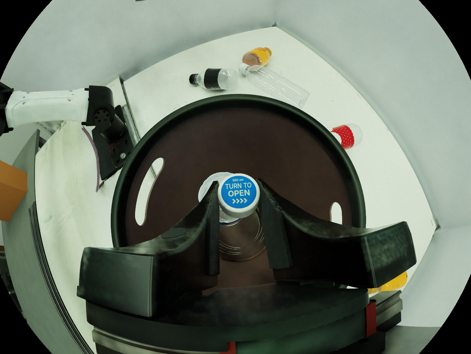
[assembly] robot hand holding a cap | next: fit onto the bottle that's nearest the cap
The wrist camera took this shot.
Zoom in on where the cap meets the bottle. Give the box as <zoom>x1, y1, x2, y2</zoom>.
<zoom>180, 130, 300, 250</zoom>
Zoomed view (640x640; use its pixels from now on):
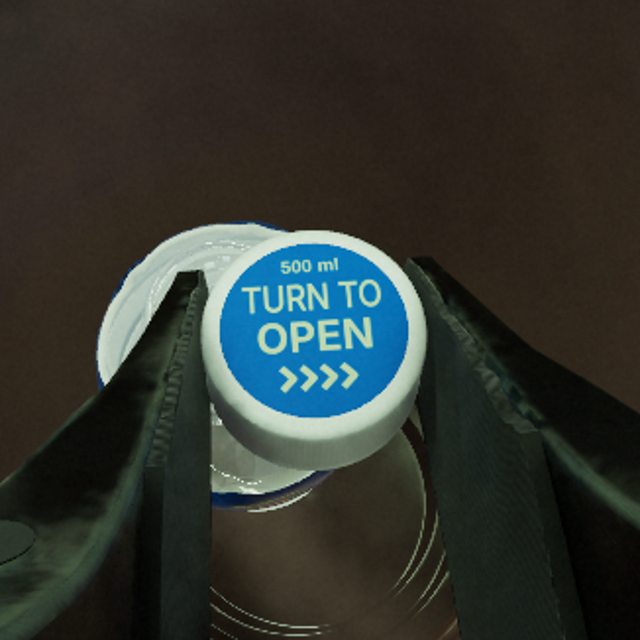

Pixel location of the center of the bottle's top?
(221, 311)

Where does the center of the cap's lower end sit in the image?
(313, 367)

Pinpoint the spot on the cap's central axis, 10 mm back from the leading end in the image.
(313, 341)

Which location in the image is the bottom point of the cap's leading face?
(313, 471)

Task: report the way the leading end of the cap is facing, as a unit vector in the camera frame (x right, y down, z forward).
[0.01, 0.46, 0.89]

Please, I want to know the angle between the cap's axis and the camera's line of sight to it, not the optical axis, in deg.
20°

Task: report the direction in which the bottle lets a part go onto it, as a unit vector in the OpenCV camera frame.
[-0.01, 0.29, 0.96]

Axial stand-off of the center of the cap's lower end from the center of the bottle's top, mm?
Can't tell exactly when looking along the axis: roughly 6 to 22 mm. A look from the side would settle it.

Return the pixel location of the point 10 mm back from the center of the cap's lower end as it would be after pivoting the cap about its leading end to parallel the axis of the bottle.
(315, 354)

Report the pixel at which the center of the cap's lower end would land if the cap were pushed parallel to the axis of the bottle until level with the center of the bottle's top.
(310, 382)

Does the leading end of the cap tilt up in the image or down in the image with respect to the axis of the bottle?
Down

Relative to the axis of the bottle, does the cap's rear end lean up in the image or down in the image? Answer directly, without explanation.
Up

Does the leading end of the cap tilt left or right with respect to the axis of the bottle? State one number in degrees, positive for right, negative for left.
1

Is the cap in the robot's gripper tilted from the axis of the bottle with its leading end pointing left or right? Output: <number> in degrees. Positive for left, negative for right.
-1

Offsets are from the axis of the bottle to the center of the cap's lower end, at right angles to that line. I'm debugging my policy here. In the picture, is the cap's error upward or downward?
Downward
